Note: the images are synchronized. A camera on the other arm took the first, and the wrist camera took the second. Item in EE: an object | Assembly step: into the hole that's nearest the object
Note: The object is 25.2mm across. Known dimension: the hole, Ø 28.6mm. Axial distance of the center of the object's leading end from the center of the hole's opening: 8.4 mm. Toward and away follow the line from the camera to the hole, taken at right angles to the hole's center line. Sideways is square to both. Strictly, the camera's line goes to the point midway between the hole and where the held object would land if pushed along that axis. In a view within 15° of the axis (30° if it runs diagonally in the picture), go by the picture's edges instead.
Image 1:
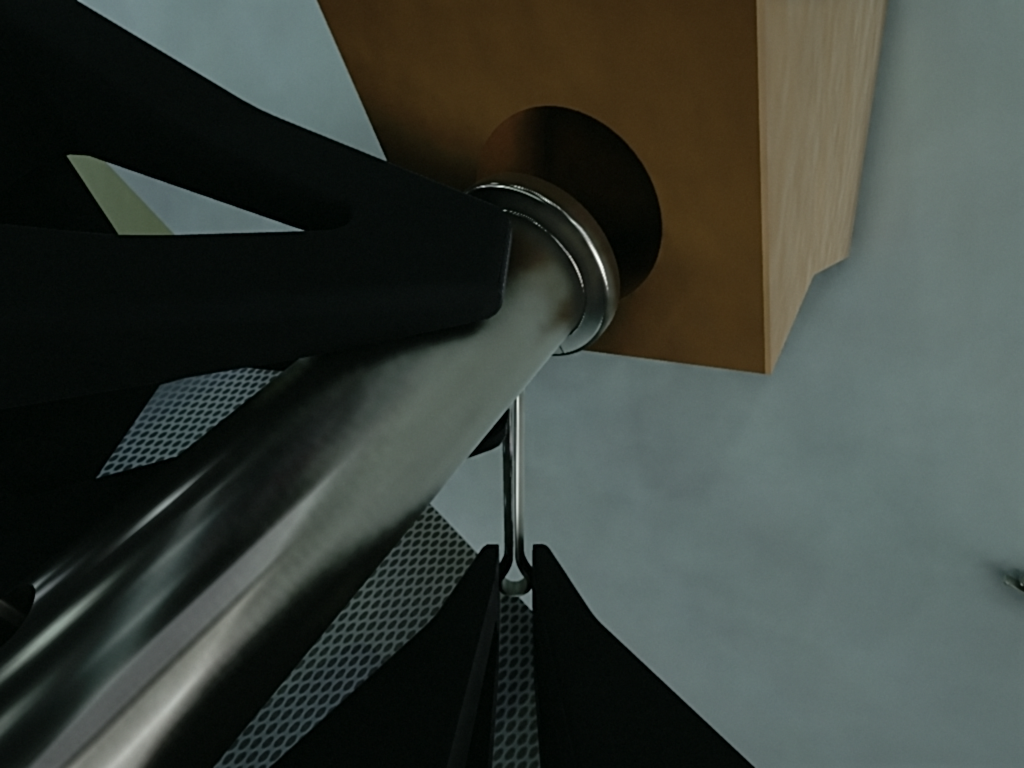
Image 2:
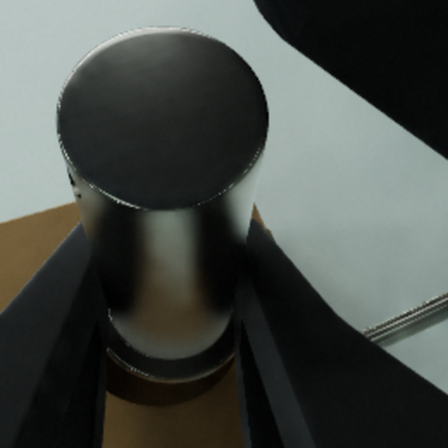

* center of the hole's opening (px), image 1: (561, 217)
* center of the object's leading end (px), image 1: (533, 265)
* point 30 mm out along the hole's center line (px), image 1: (423, 349)
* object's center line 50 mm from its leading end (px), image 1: (209, 587)
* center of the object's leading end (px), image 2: (170, 306)
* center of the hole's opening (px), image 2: (156, 323)
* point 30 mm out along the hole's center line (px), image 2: (150, 269)
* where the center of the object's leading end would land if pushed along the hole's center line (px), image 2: (171, 319)
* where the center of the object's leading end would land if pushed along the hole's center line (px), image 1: (564, 234)
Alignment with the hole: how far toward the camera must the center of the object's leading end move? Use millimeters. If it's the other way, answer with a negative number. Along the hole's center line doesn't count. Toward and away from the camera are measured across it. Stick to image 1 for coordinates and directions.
1.6
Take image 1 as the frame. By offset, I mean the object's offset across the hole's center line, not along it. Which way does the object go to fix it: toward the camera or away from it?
Toward the camera, 1.6 mm.
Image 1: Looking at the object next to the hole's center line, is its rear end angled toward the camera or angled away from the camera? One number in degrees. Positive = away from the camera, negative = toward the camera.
-0.2
